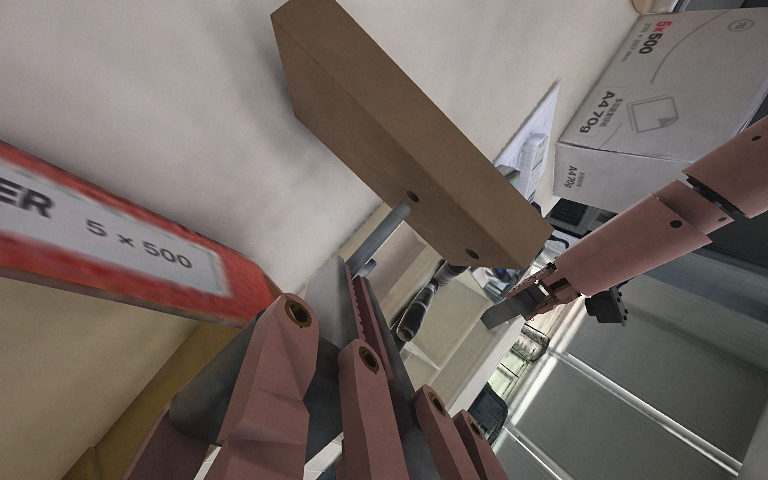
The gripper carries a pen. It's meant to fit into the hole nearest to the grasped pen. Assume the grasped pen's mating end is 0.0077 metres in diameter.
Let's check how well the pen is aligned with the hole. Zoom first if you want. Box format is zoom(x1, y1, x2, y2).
zoom(340, 150, 440, 250)
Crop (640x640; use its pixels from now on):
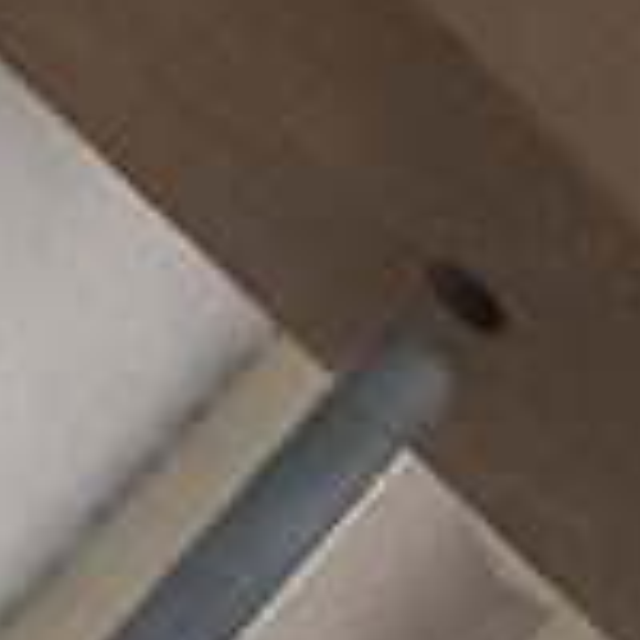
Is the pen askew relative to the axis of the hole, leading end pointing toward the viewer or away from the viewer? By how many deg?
5 degrees toward
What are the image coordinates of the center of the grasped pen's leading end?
(421, 355)
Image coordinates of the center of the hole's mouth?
(466, 297)
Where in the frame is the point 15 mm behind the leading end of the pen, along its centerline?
(295, 498)
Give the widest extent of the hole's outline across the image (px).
107
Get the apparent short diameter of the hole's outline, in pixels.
42
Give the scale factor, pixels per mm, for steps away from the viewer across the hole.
5.0
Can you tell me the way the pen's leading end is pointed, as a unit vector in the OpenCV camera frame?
[0.66, -0.75, 0.11]
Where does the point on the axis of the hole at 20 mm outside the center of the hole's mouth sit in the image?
(301, 481)
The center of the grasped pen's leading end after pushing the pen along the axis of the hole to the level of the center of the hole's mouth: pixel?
(471, 300)
